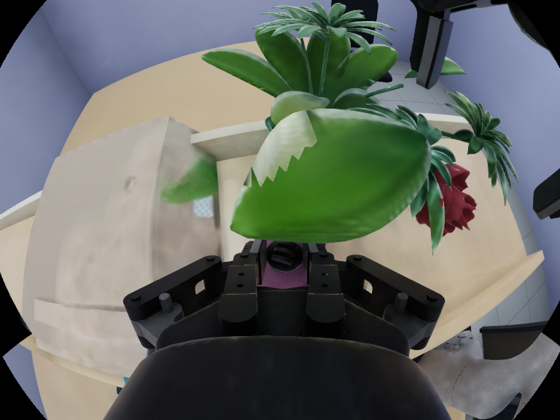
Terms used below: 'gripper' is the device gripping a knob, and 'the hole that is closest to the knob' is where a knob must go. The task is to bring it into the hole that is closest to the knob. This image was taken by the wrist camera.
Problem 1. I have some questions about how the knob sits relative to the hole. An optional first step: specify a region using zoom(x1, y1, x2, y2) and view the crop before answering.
zoom(240, 220, 340, 320)
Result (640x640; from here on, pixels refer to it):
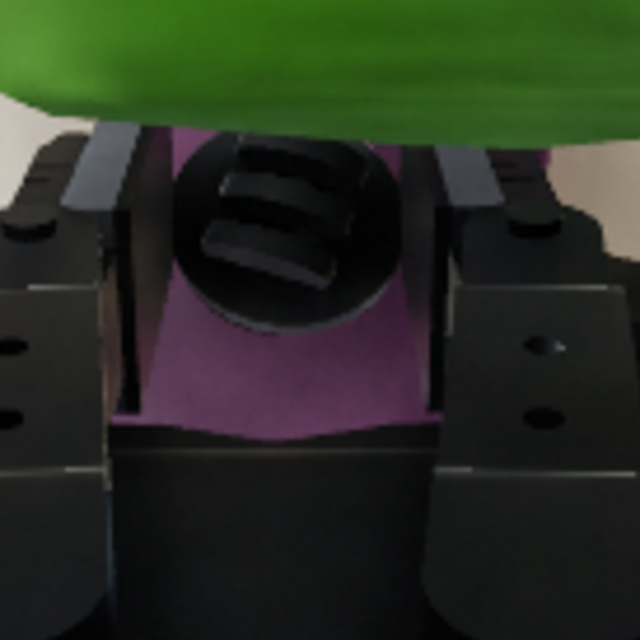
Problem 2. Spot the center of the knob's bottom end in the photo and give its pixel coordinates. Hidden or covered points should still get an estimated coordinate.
(287, 233)
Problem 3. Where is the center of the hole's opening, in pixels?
(283, 239)
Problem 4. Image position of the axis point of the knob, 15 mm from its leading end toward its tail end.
(285, 203)
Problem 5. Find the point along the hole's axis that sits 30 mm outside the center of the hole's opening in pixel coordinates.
(281, 187)
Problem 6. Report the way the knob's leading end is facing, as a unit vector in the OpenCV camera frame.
[0.03, 0.43, 0.90]
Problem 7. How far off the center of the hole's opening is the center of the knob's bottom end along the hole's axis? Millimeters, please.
Hard to tell from nearly end-on: probably 18 to 38 mm. A side view would help.
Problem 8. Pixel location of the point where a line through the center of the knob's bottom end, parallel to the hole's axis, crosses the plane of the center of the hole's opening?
(287, 265)
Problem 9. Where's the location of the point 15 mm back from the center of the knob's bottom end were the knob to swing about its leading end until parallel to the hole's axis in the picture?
(286, 205)
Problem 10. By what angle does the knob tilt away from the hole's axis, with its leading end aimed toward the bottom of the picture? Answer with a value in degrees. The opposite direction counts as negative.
1
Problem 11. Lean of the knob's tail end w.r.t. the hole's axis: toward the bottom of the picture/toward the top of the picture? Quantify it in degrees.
1° up
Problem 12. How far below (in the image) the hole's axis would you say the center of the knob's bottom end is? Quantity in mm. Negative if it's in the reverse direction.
4
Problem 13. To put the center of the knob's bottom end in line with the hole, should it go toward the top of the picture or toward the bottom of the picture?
Up
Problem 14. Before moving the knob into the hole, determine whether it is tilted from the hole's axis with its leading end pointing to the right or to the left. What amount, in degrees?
0°
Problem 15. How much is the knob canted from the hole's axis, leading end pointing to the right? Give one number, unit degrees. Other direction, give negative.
0
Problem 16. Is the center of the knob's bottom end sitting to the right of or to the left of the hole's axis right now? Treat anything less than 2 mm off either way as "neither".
neither
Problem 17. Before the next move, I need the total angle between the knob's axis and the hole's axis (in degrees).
1
